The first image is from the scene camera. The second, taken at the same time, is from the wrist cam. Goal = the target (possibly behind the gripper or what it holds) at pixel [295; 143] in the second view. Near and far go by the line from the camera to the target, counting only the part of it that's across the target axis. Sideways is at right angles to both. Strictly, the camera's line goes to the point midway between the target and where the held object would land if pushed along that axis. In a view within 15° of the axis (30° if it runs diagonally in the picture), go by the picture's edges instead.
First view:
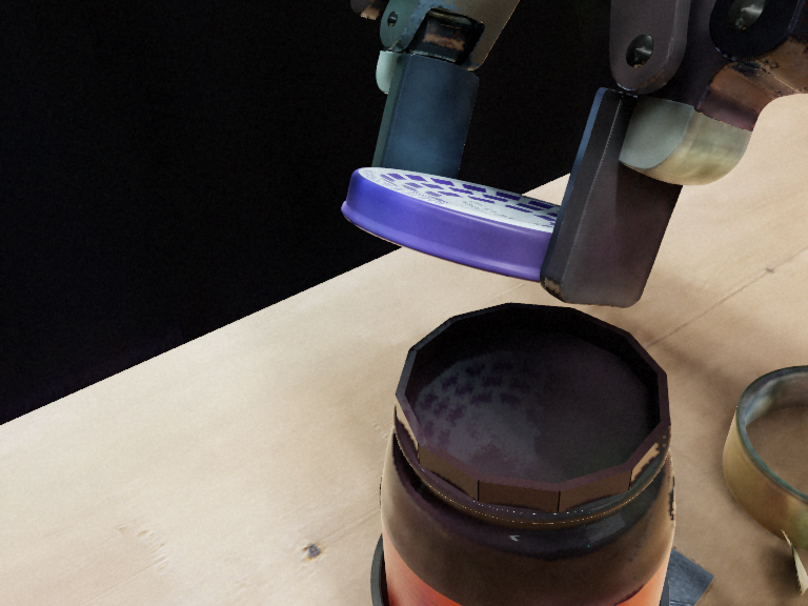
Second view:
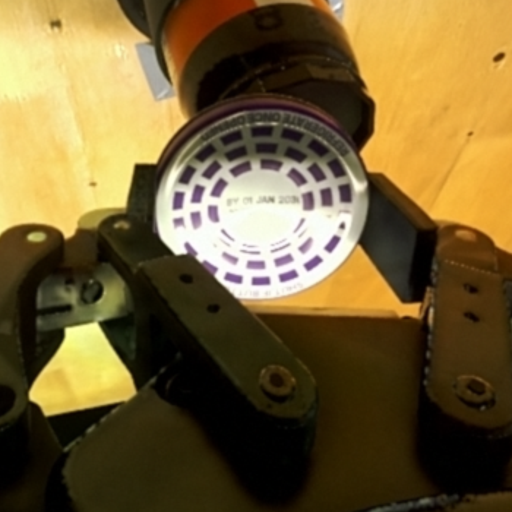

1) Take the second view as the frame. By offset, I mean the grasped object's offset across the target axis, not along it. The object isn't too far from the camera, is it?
No, it isn't.
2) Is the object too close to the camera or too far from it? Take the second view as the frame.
Too close
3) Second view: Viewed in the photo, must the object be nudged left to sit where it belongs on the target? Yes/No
No
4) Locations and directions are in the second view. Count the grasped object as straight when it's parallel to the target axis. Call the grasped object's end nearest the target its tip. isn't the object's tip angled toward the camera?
no
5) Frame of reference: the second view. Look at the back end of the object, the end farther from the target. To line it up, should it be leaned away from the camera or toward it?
Away
